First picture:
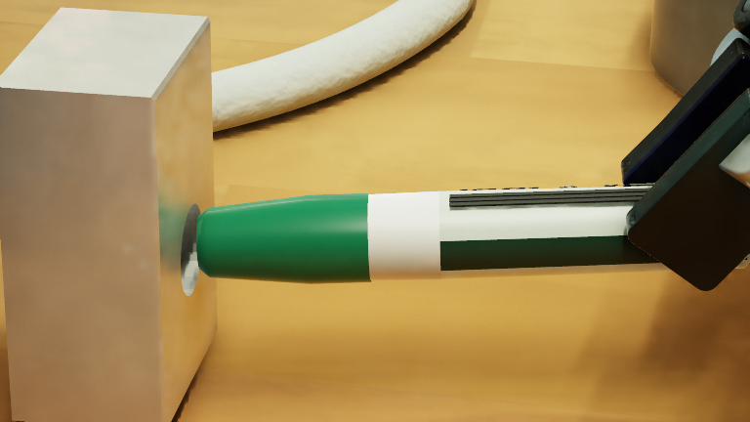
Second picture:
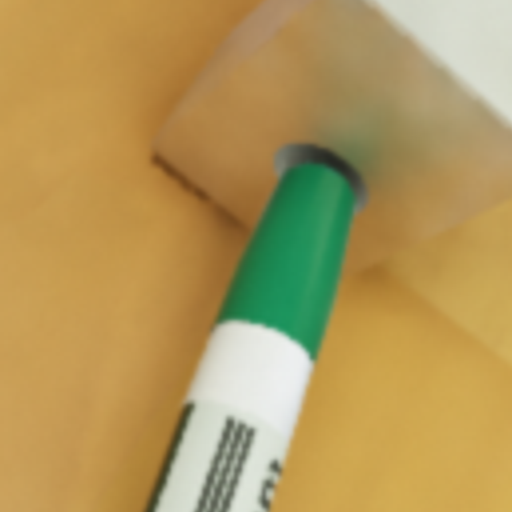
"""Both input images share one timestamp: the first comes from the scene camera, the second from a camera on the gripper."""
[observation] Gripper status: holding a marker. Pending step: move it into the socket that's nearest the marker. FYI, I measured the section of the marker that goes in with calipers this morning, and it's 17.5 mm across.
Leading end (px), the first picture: (199, 242)
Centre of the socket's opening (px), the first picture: (191, 249)
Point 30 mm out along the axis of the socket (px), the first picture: (339, 261)
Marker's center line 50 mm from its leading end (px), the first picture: (450, 237)
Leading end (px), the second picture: (320, 183)
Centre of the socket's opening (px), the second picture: (320, 180)
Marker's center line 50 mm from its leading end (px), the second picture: (224, 438)
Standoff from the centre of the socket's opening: 2 mm
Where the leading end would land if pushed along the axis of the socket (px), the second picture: (324, 176)
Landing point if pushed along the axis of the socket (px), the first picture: (191, 242)

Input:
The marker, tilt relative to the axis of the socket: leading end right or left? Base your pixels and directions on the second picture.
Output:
Left

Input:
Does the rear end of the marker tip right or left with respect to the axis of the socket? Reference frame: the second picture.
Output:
Right

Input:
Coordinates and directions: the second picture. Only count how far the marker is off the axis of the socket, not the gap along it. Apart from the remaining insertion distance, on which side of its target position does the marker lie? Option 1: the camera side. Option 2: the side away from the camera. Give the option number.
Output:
1
